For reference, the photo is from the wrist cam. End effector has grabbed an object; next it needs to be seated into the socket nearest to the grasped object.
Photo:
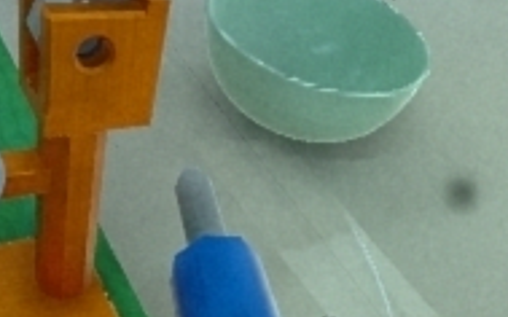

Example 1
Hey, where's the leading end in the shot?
(190, 174)
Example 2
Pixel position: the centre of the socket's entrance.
(94, 54)
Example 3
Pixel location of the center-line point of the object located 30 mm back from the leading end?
(221, 296)
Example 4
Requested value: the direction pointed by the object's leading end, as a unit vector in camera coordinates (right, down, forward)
[-0.18, -0.67, 0.72]
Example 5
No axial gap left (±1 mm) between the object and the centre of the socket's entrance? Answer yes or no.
No
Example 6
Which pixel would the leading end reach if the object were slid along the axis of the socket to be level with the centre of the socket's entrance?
(114, 54)
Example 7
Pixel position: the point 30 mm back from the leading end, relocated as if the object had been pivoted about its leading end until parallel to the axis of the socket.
(278, 315)
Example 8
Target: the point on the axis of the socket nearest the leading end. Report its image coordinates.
(168, 177)
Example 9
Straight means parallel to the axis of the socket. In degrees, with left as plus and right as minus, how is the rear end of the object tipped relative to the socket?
+10.0°
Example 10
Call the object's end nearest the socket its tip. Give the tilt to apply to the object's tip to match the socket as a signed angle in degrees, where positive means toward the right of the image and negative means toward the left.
-10.0°
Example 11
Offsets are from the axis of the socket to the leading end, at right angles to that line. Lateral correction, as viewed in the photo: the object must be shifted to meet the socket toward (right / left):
Left
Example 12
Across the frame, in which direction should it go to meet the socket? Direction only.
left
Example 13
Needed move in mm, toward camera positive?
2.4 mm
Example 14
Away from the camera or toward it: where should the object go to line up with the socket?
Toward it
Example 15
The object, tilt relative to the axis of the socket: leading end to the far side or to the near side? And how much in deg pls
Far side, 19.4°
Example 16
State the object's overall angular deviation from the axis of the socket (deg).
21.7°
